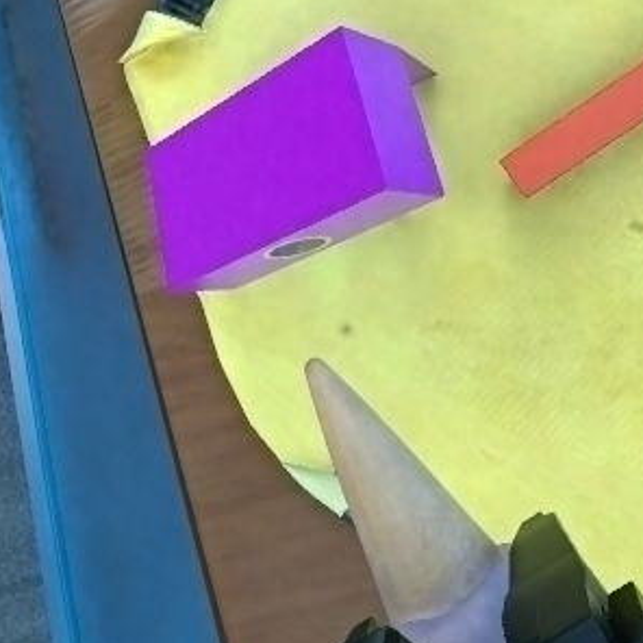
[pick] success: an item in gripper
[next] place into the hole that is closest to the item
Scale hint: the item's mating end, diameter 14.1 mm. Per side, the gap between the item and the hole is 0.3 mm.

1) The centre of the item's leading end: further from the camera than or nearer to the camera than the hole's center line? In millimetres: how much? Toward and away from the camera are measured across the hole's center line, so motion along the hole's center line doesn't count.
Unclear from this view: probably between 9 mm nearer and 2 mm further. I'd look again from closer, or from another side.
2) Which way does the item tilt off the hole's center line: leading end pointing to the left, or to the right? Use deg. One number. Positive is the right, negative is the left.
-18
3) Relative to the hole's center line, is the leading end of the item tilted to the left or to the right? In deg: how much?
Left, 18°
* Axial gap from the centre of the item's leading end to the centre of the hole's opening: 28 mm
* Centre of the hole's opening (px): (297, 247)
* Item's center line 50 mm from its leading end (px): (428, 565)
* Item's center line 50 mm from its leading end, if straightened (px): (363, 596)
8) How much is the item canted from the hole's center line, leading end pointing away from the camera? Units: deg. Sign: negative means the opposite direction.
1
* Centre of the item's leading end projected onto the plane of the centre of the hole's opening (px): (284, 248)
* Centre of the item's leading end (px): (309, 359)
